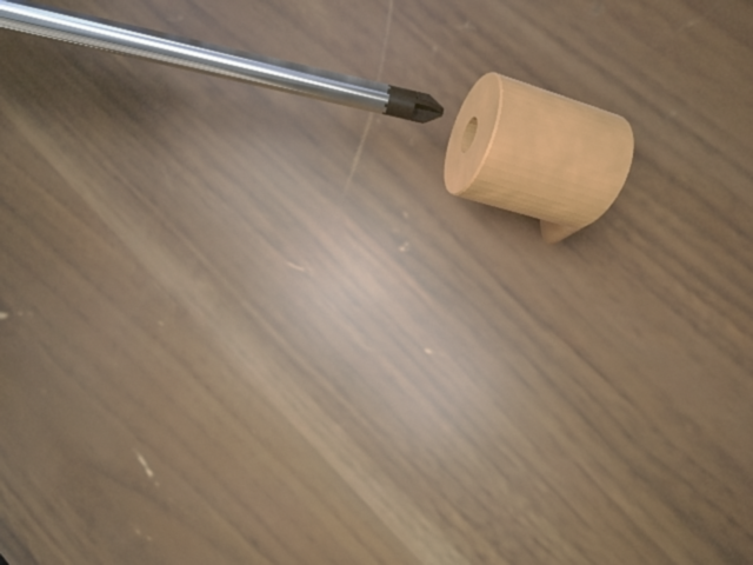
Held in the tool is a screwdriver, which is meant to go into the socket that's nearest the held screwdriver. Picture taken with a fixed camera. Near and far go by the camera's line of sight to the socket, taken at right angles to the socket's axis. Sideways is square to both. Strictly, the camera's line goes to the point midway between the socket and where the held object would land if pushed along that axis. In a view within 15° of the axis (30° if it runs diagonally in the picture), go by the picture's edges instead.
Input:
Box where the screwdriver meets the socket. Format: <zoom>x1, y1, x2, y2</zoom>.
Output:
<zoom>360, 50, 510, 200</zoom>
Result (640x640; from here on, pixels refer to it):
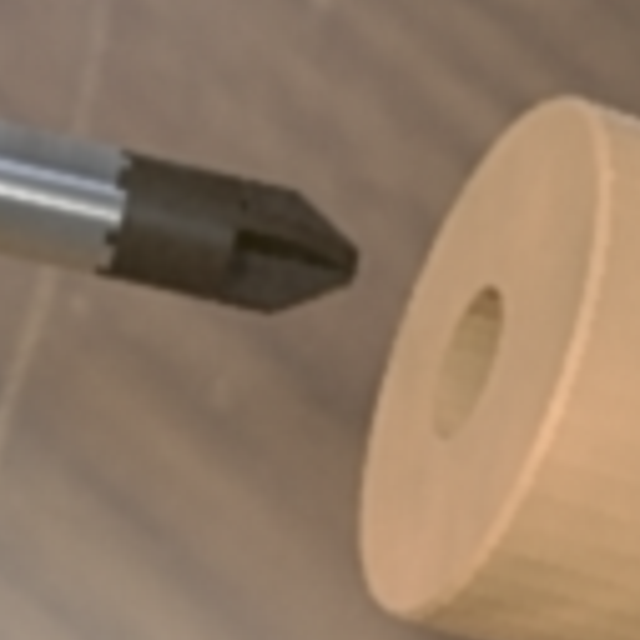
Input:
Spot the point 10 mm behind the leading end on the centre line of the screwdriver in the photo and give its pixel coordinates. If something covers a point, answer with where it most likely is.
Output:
(175, 228)
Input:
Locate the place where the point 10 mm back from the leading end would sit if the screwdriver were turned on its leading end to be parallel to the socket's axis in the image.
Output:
(181, 214)
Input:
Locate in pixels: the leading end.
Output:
(353, 268)
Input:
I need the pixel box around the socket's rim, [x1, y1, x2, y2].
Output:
[432, 286, 503, 439]
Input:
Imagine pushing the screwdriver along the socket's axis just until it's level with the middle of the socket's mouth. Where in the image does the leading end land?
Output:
(454, 300)
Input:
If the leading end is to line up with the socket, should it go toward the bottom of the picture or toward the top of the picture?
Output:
down
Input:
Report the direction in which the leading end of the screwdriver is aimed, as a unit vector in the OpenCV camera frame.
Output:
[0.98, 0.18, 0.11]
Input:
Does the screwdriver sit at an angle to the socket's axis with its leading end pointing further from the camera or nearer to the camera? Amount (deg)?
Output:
5.4° nearer
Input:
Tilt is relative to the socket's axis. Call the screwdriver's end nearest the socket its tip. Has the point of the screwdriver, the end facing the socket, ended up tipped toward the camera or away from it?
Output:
Toward the camera
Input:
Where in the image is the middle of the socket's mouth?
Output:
(466, 363)
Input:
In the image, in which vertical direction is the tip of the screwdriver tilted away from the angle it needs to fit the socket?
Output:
Up
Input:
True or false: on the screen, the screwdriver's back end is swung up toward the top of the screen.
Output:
False
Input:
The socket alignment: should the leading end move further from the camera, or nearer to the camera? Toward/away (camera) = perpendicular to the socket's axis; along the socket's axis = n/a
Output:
nearer
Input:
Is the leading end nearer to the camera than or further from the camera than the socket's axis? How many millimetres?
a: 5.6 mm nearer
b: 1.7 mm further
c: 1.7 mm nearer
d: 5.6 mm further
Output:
d
